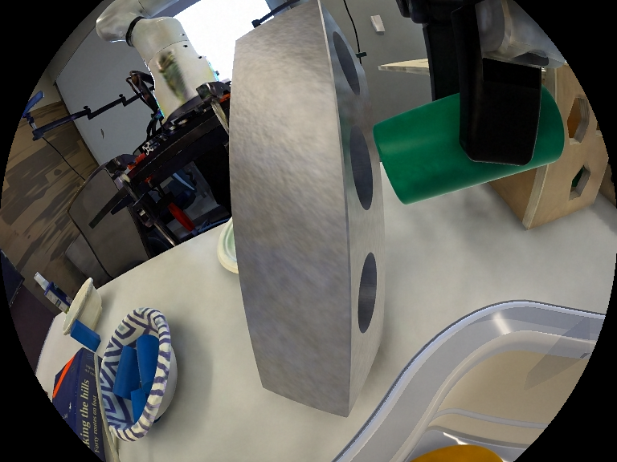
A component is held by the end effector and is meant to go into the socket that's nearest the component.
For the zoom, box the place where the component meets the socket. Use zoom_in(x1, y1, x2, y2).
zoom_in(290, 100, 480, 290)
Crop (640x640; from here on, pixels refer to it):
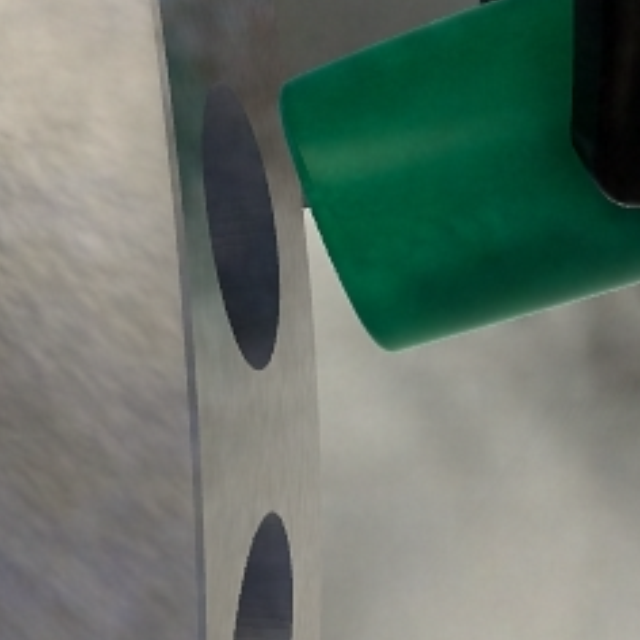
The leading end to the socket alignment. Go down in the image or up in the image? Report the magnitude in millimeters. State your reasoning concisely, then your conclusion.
Leading end at (339, 217), socket at (248, 225)
Gap along the axis ≈ 10.3 mm
Pushed straight in, it lands at (243, 227)
Its miss has a component of 1.8 px down in the image
Scale that way ≈ 9.24 px/mm
Offset = 1.8 / 9.24 = 0.2 mm
Answer: up, 0.2 mm
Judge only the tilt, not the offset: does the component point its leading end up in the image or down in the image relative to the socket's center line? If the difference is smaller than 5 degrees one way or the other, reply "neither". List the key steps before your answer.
Leading end at (339, 217)
20 mm back along its center line: (520, 153)
If it were straight, that would be at (530, 204)
The difference has a component of 50.9 px up in the image
At about 10.2 px/mm, that's 50.9 / 10.2 = 5.0 mm
Its tail end leans asin(5.0 / 20) = 14° that way, so its leading end points down in the image
Answer: down
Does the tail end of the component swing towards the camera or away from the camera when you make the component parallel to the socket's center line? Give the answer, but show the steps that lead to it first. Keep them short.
If it were straight, the component would be seen about 84° from end-on
It's seen about 81° from end-on
Its tail end leans 84 - 81 = 3° towards the camera, so its leading end points away from the camera
Answer: away
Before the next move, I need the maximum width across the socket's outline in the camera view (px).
291 px
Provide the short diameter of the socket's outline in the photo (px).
66 px
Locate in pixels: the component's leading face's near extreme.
(311, 223)
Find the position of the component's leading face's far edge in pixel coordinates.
(358, 213)
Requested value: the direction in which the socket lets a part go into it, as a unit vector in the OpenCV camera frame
[-0.87, 0.02, 0.48]
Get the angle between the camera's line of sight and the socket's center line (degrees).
77 degrees
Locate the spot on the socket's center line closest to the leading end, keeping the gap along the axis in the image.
(341, 215)
